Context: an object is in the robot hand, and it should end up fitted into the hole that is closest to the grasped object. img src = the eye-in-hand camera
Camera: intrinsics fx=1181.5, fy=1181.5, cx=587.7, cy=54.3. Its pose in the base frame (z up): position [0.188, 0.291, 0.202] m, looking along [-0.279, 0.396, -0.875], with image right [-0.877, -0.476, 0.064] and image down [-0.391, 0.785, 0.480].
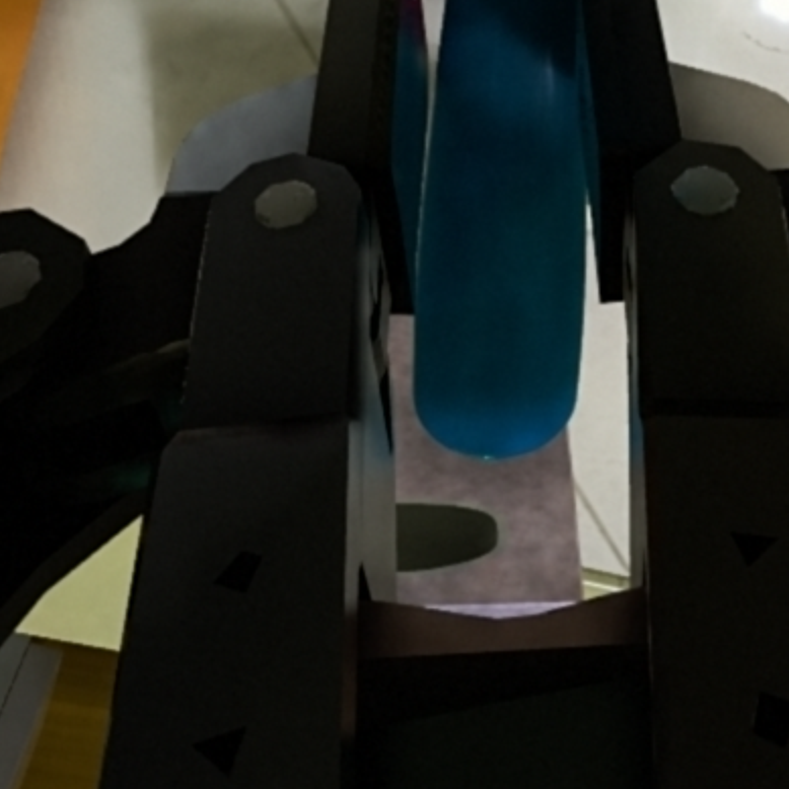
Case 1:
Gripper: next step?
Tilt the object's rear end 3° away from the viewer, pivoting on its leading end. Move the object 12.6 mm to the left and 4.1 mm toward the viewer. Then push it straight in.
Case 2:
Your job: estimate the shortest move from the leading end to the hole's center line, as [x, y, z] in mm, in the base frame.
[11.4, 5.2, 4.4]
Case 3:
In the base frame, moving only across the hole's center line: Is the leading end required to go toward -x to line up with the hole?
No
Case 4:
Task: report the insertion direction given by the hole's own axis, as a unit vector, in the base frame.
[-0.41, 0.91, 0.00]
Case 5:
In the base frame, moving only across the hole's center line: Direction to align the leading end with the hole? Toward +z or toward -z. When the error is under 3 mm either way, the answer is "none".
+z
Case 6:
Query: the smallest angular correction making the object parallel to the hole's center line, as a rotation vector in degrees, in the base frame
[3, 1, 0]
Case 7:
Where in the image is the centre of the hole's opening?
(403, 536)
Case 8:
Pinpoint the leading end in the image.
(494, 449)
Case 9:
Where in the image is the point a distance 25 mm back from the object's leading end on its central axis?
(500, 320)
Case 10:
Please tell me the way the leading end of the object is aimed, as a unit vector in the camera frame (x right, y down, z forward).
[-0.08, 0.85, 0.52]
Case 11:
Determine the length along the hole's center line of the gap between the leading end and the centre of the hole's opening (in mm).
12.7
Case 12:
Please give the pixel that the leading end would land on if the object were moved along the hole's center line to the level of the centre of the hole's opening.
(491, 511)
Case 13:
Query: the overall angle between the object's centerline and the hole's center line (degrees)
3
